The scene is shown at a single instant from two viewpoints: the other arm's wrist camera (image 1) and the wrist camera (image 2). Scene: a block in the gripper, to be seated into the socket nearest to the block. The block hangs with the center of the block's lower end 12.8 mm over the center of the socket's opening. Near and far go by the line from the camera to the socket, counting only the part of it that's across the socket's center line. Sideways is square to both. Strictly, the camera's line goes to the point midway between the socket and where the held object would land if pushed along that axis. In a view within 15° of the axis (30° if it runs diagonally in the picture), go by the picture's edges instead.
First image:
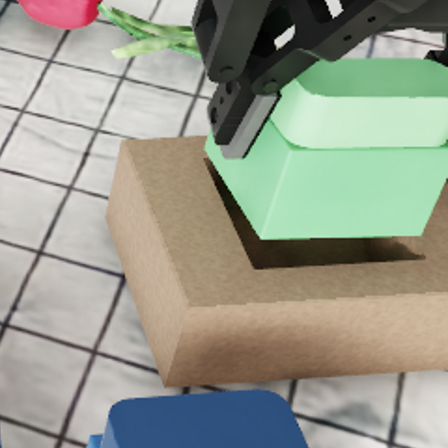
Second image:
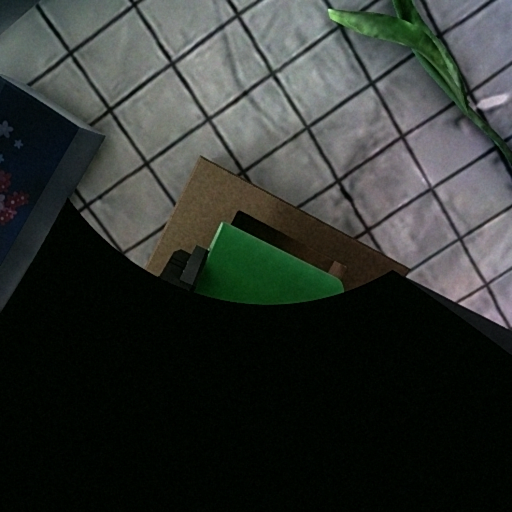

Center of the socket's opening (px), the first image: [309, 206]
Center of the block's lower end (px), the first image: [307, 190]
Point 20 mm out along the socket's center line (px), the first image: [324, 166]
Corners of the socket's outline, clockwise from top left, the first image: [202, 157], [360, 149], [427, 259], [253, 269]
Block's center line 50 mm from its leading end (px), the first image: [350, 73]
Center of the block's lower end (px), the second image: [249, 301]
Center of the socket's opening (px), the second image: [264, 292]
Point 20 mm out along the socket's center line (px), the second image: [265, 303]
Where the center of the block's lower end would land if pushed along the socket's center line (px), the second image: [249, 294]
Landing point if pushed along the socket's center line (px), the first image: [298, 215]
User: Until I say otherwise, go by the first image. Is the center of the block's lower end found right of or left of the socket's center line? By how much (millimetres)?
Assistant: Left, 3 mm
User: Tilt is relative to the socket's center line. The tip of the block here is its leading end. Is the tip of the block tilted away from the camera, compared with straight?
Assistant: No
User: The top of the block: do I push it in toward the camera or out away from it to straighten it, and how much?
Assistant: In toward the camera, 7 degrees
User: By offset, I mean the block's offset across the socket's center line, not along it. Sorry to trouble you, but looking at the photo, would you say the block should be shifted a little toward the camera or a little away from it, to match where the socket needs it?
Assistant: away
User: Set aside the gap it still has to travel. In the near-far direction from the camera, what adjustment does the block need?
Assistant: Move it farther from the camera.
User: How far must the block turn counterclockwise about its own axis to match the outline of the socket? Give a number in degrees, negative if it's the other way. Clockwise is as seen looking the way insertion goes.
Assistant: -1
